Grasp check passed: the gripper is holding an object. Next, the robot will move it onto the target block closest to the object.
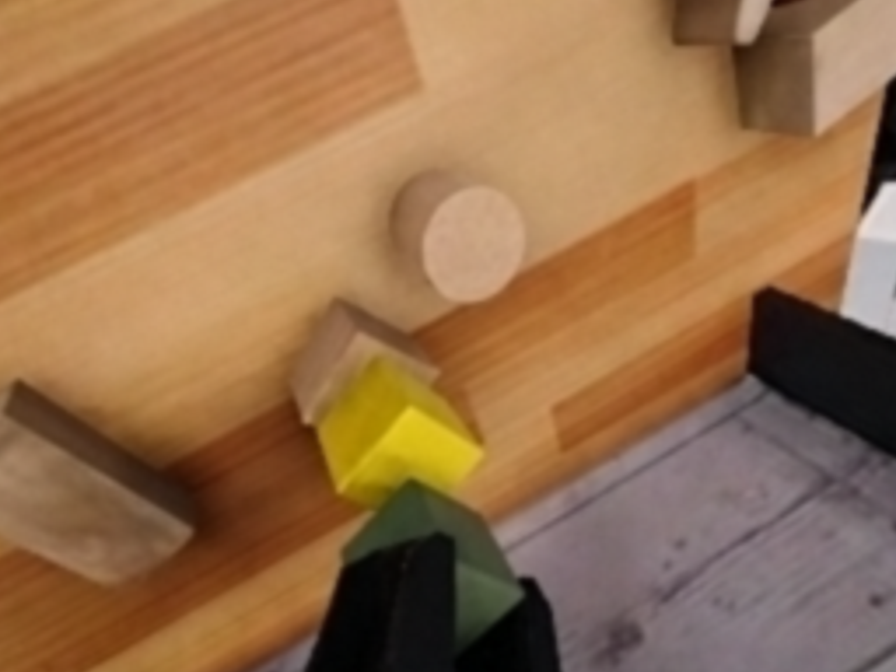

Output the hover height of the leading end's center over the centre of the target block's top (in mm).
4 mm
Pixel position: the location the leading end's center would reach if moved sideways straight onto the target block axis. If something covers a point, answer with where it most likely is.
(420, 483)
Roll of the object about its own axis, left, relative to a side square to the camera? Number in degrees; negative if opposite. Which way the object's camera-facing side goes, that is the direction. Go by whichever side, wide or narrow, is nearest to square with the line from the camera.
34
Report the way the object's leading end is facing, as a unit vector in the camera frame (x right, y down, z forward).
[-0.31, -0.58, 0.76]
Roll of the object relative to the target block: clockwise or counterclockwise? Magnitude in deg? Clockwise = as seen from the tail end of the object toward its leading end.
clockwise, 1°
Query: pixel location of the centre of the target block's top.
(415, 474)
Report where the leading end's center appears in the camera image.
(412, 532)
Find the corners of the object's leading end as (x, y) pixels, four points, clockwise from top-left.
(411, 473), (484, 513), (414, 581), (337, 552)
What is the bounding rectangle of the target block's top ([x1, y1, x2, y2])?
[335, 405, 488, 531]
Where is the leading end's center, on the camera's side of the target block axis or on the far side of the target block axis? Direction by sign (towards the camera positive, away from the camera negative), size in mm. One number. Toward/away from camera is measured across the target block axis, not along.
-14
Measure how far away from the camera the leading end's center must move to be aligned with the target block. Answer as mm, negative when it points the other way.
-14
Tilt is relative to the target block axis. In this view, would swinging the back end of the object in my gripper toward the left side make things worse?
Yes
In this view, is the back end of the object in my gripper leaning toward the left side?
Yes
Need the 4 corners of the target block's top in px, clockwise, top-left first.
(410, 405), (488, 453), (420, 531), (335, 496)
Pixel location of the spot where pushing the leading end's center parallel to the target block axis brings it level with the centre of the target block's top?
(408, 522)
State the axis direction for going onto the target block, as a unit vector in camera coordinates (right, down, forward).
[-0.39, -0.55, 0.74]
